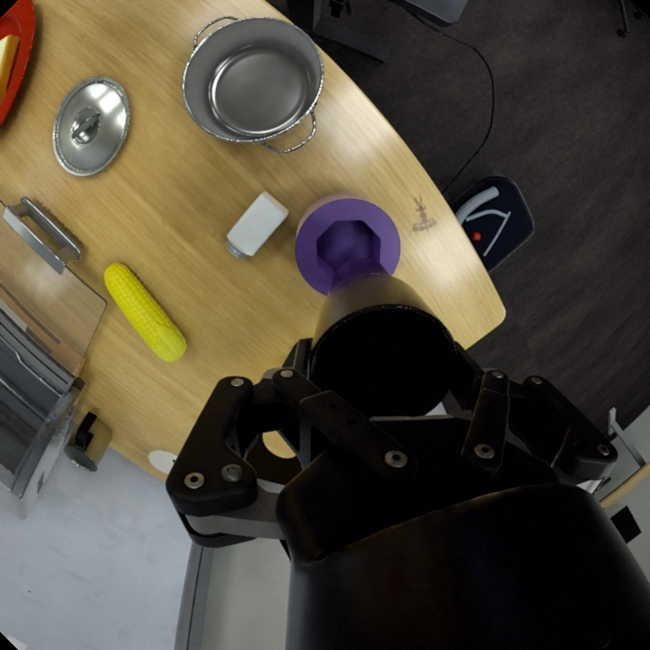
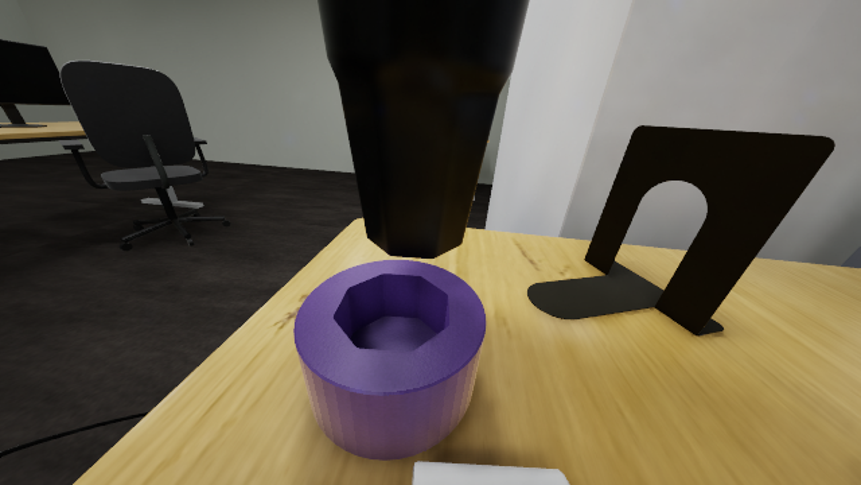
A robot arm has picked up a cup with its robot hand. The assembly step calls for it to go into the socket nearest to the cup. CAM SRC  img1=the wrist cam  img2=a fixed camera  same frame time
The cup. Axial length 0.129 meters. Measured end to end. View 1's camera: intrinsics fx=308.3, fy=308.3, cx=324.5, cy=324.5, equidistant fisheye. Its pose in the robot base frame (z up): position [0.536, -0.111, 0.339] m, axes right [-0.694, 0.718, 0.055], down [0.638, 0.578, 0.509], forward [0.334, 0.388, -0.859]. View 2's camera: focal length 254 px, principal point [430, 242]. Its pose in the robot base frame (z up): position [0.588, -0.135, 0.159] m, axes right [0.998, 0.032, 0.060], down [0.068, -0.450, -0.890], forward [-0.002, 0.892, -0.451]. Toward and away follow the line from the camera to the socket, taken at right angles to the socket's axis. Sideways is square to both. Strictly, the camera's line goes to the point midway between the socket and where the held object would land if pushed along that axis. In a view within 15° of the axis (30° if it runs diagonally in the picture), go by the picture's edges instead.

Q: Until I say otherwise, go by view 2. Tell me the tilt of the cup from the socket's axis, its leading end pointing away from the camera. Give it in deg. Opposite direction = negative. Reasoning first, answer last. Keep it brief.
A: If it were straight, the cup would be seen about 65° from end-on
It's seen about 60° from end-on
Its back end leans 65 - 60 = 5° toward the camera, so its leading end points away from the camera
Final answer: 5

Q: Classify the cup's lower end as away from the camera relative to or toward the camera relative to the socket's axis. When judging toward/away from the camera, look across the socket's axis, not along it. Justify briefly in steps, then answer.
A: View 2: leading end at [416, 232], socket at [394, 305]
View 1: leading end at [362, 286], socket at [348, 251]
Let g be the gap along the axis, d the offset away from view 2's camera, and s the offset to the right in view 2
s ≈ 11.0 mm
In view 2 it looks 39.0 mm out along the axis: 0.76 g + 0.65 d - 0.03 s = 39.0
In view 1 it looks 31.5 mm out along the axis: 0.32 g + 0.83 d + 0.45 s = 31.5
Solving: g = 36.4 mm, d = 18.0 mm
Final answer: away

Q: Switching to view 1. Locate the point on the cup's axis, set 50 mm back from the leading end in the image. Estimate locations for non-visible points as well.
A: [368, 310]

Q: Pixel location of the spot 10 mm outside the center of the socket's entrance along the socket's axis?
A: [350, 254]

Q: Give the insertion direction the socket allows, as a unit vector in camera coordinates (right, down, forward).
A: [-0.05, -0.51, 0.86]

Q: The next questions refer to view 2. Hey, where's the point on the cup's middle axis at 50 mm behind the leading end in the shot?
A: [419, 136]

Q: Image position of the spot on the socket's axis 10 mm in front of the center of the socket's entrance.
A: [394, 290]

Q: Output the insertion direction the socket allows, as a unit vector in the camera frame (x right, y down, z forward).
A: [-0.06, 0.89, 0.45]

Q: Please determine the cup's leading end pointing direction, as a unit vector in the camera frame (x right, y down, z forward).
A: [-0.06, 0.84, 0.54]

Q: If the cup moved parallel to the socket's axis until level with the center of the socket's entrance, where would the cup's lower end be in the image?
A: [414, 286]

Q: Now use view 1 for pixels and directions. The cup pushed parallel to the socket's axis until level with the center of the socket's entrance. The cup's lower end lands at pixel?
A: [355, 271]

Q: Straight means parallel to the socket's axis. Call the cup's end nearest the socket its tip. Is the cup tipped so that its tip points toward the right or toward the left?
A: Its tip points toward the right.

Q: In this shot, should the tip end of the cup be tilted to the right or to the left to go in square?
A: It should be tilted to the left.
